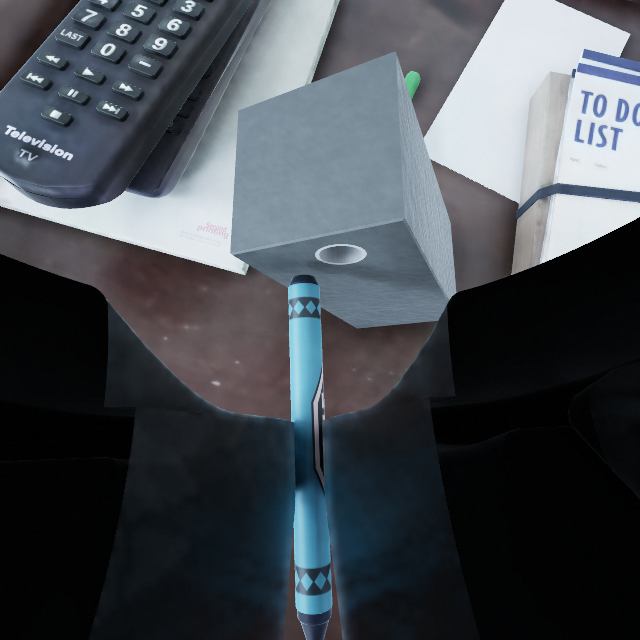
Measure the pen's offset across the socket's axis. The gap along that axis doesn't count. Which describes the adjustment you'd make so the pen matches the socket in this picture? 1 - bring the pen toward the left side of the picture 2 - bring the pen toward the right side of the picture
2
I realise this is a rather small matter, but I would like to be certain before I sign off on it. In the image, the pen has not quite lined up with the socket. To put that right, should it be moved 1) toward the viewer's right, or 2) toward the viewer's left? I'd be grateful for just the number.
1
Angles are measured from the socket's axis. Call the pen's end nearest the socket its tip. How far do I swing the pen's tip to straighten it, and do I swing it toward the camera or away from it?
1.9°, away from the camera
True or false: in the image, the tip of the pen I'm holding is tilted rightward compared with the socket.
False
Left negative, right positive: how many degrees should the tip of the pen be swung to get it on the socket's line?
2.3°
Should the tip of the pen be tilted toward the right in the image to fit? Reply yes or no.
yes
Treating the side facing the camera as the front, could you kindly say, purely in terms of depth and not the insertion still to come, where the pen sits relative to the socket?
Behind it
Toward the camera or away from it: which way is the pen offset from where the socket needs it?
Away
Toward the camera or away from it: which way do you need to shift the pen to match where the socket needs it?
Toward
